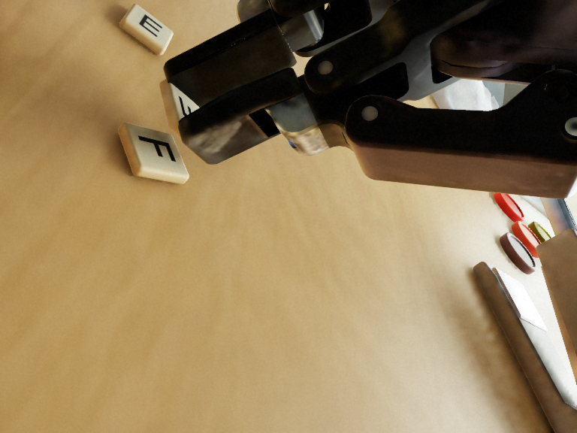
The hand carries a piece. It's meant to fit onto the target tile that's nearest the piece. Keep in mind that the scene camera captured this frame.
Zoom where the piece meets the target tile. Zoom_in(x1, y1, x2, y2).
zoom_in(100, 60, 240, 200)
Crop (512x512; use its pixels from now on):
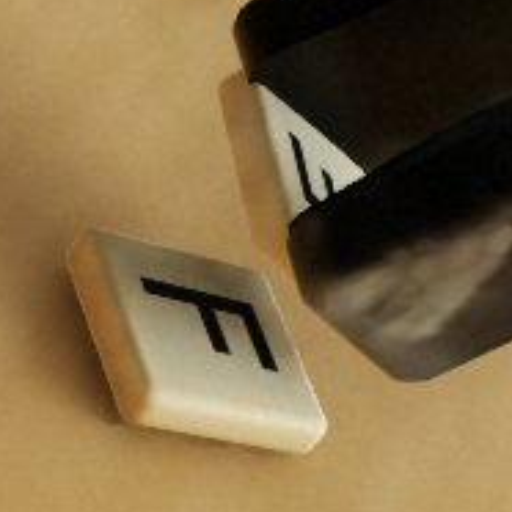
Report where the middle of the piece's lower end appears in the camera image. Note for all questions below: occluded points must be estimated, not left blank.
[292, 219]
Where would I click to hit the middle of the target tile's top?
[211, 326]
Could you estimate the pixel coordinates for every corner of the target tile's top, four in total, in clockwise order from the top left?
[80, 217], [268, 267], [337, 431], [145, 393]
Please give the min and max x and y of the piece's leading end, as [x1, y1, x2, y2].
[208, 78, 372, 355]
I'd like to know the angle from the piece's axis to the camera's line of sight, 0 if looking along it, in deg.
71°
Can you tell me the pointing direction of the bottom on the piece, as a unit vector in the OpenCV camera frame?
[-0.88, 0.42, 0.24]
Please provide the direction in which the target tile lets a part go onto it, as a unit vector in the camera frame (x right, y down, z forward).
[-0.65, 0.60, 0.48]
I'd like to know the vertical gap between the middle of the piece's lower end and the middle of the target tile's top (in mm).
7 mm
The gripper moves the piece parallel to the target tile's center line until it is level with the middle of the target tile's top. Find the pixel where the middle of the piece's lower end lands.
[247, 275]
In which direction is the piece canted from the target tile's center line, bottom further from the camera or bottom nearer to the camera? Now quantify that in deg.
nearer, 9°
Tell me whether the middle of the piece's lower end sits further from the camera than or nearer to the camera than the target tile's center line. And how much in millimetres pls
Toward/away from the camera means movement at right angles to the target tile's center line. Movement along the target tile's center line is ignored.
further, 10 mm
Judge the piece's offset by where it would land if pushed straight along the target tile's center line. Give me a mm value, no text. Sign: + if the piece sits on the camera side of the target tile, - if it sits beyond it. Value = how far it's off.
-10
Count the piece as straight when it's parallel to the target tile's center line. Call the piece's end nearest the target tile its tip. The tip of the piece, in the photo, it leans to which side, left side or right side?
left
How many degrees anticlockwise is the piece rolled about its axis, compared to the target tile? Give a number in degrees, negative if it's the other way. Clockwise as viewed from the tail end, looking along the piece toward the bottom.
-5
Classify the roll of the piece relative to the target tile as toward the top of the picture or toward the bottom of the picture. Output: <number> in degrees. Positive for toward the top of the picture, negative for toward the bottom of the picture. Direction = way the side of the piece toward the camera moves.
+5
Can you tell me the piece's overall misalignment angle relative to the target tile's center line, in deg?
22°
